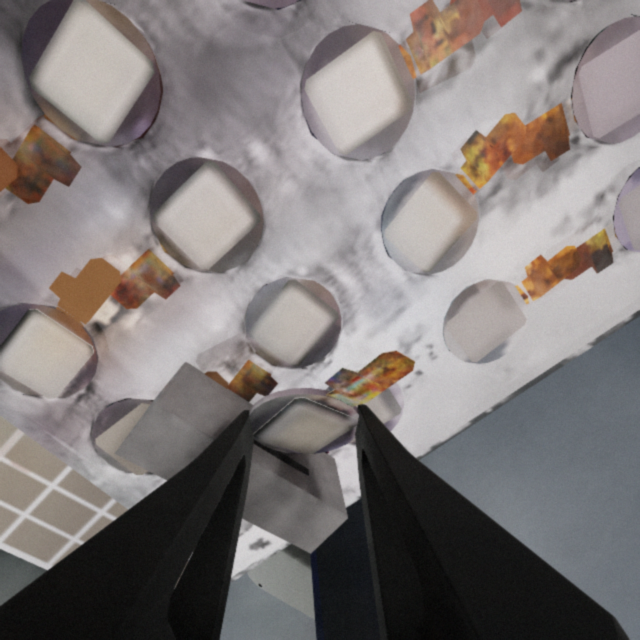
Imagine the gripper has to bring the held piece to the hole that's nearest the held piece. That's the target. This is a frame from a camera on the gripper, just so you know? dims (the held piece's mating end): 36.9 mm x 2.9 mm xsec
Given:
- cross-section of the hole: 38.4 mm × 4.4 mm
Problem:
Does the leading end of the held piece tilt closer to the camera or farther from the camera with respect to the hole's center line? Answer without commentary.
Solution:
farther

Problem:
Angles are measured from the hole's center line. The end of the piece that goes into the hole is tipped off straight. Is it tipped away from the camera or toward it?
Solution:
away
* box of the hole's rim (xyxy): [233, 424, 309, 475]
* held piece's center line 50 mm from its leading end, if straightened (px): x=360, y=358
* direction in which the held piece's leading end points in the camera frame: [-0.58, 0.60, 0.55]
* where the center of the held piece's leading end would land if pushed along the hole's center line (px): x=272, y=451
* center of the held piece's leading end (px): x=276, y=447

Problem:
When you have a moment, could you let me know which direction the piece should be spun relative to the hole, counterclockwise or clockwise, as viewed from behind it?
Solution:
Clockwise

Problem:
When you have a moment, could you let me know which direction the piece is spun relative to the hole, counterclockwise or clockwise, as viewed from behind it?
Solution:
Counterclockwise
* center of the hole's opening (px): x=273, y=451
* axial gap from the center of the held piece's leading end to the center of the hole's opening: 2.2 mm
